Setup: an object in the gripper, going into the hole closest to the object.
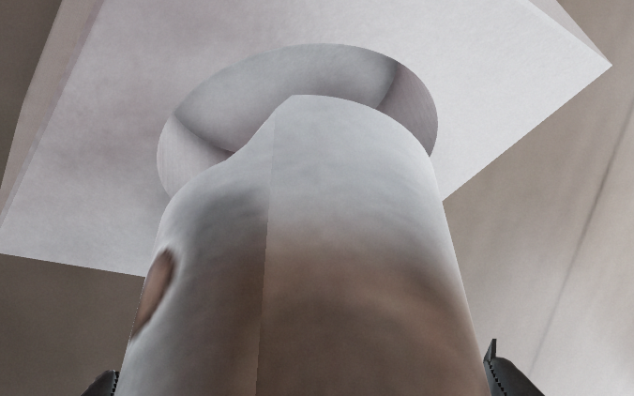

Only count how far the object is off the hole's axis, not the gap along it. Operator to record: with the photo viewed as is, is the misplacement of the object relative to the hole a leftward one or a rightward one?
Leftward

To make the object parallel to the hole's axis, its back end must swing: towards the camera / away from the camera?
Away

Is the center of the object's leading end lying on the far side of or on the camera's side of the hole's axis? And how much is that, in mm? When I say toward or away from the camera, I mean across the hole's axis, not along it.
7.2 mm to the far side

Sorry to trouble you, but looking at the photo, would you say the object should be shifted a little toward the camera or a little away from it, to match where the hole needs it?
toward

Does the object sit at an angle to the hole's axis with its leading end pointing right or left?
Right

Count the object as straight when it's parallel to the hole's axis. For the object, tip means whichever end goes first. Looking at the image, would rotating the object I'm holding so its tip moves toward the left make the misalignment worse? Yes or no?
No
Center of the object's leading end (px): (304, 201)
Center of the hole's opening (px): (301, 160)
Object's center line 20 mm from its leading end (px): (303, 269)
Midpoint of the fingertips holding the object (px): (304, 385)
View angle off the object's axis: 47.0°
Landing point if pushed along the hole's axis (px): (299, 179)
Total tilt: 11.7°
